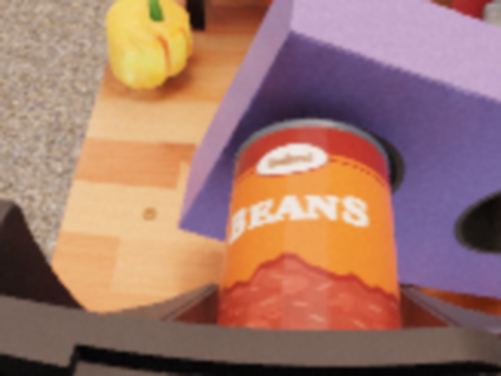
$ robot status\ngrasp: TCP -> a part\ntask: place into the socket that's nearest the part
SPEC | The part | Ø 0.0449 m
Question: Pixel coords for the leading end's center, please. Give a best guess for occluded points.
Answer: [311, 170]
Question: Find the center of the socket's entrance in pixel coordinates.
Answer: [324, 173]
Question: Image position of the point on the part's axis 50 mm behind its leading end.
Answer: [308, 324]
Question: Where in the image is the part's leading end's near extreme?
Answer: [313, 117]
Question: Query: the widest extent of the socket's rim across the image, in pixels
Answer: 146 px
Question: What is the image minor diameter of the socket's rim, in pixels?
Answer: 83 px
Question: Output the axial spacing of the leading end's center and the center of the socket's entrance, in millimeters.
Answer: 9.8 mm
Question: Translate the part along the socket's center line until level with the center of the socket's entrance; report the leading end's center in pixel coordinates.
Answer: [313, 144]
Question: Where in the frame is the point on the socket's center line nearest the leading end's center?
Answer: [322, 199]
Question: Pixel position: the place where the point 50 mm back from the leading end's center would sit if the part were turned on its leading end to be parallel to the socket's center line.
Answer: [301, 329]
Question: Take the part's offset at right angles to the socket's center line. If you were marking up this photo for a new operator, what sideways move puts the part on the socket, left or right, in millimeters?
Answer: Right, 3.8 mm
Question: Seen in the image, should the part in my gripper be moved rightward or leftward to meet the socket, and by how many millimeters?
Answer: Rightward, 3.8 mm
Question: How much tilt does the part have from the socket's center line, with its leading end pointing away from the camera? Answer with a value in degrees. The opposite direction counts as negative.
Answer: +3.8
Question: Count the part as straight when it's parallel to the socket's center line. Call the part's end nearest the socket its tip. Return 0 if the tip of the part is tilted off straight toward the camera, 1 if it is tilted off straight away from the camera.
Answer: 1
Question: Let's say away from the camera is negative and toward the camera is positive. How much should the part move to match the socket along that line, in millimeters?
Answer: -15.3 mm
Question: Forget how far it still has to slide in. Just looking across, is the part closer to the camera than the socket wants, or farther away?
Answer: closer
